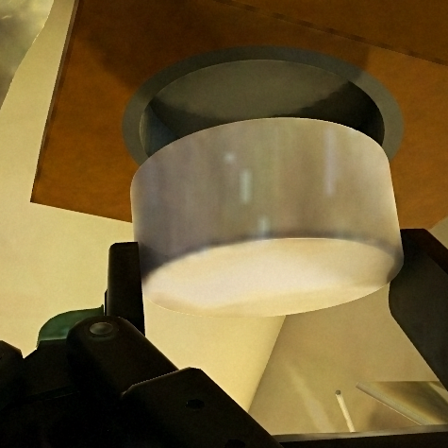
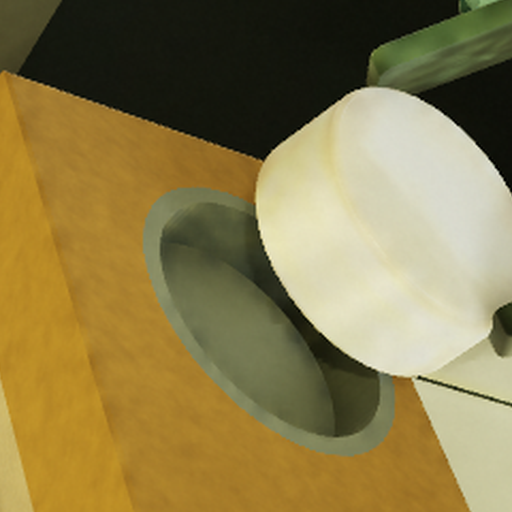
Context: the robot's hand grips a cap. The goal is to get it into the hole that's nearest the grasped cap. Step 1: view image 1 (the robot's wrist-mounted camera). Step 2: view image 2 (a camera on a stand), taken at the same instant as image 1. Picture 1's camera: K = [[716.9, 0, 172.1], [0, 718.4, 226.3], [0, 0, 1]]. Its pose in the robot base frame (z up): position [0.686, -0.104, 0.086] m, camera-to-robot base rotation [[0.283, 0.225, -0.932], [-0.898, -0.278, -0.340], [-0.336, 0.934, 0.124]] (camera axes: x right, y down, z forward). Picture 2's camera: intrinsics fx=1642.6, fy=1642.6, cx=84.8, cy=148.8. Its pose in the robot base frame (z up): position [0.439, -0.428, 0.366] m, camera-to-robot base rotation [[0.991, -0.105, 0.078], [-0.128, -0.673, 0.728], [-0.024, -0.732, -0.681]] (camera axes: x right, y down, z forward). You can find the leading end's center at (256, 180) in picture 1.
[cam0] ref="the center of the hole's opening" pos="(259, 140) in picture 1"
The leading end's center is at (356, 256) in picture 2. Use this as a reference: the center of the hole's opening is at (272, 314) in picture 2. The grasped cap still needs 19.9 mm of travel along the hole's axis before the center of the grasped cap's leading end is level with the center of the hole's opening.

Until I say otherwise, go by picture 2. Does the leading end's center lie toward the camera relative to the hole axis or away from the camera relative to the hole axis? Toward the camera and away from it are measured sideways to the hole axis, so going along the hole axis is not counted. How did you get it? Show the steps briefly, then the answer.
Picture 2: leading end at (356, 256), hole at (272, 314)
Picture 1: leading end at (256, 180), hole at (259, 140)
Let g be the gap along the axis, d the offset away from picture 2's camera, and s the offset downward in picture 2
s ≈ 2.8 mm
In picture 2 it looks 23.0 mm out along the axis: 0.87 g + 0.5 d = 23.0
In picture 1 it looks 9.6 mm out along the axis: 0.82 g - 0.55 d - 0.15 s = 9.6
Solving: g = 19.9 mm, d = 11.4 mm
Answer: away
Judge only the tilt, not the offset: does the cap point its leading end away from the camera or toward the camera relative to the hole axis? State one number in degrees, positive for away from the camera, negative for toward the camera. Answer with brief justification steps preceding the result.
Leading end at (356, 256)
20 mm back along its center line: (417, 213)
If it were straight, that would be at (416, 203)
The difference has a component of 4.9 px toward the camera
At about 1.83 px/mm, that's 4.9 / 1.83 = 2.7 mm
Its back end leans asin(2.7 / 20) = 8° that way, so its leading end points away from the camera
Answer: 8
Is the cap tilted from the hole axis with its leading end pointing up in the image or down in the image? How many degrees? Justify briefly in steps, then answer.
Leading end at (356, 256)
20 mm back along its center line: (417, 213)
If it were straight, that would be at (416, 203)
The difference has a component of 8.2 px down in the image
At about 4.57 px/mm, that's 8.2 / 4.57 = 1.8 mm
Its back end leans asin(1.8 / 20) = 5° that way, so its leading end points up in the image
Answer: 5° up
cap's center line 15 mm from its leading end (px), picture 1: (263, 237)
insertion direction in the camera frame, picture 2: [-0.59, 0.63, 0.51]
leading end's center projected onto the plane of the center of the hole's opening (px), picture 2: (299, 307)
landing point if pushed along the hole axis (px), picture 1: (258, 114)
